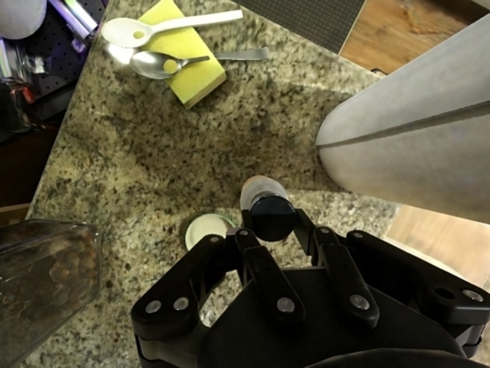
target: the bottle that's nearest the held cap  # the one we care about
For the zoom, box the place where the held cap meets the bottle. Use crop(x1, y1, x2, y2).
crop(220, 150, 320, 250)
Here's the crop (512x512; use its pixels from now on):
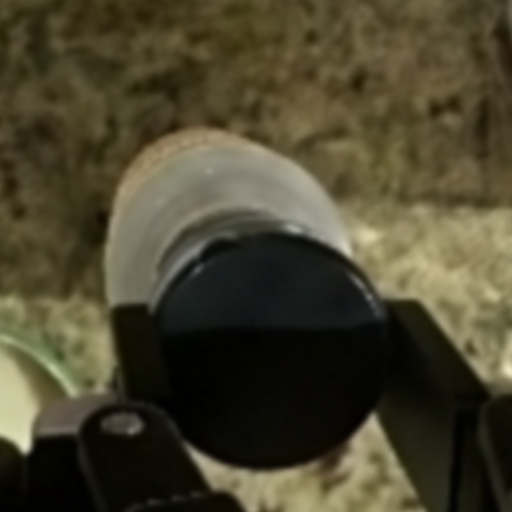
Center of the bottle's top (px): [241, 294]
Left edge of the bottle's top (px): [152, 294]
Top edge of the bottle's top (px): [242, 205]
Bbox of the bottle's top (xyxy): [152, 206, 328, 381]
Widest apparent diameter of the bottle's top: 178 px
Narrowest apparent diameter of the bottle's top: 173 px
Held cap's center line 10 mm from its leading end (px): [266, 349]
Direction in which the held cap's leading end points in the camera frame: [-0.03, -0.18, 0.98]

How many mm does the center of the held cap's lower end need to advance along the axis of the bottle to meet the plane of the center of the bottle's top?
Hard to tell from nearly end-on: probably 0 to 19 mm. A look from the side would help.
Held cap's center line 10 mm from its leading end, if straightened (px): [264, 344]
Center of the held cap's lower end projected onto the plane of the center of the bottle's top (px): [253, 321]

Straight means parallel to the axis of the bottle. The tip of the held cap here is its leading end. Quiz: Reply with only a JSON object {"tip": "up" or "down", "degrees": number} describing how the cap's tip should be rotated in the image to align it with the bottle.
{"tip": "down", "degrees": 5}

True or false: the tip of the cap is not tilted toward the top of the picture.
False

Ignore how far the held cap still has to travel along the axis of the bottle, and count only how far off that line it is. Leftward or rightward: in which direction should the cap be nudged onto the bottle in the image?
Leftward

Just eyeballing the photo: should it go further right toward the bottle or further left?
It should go further left.

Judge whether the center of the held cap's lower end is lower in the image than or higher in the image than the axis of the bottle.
Lower

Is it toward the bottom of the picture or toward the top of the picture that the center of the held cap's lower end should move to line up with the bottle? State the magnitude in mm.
4.9 mm up
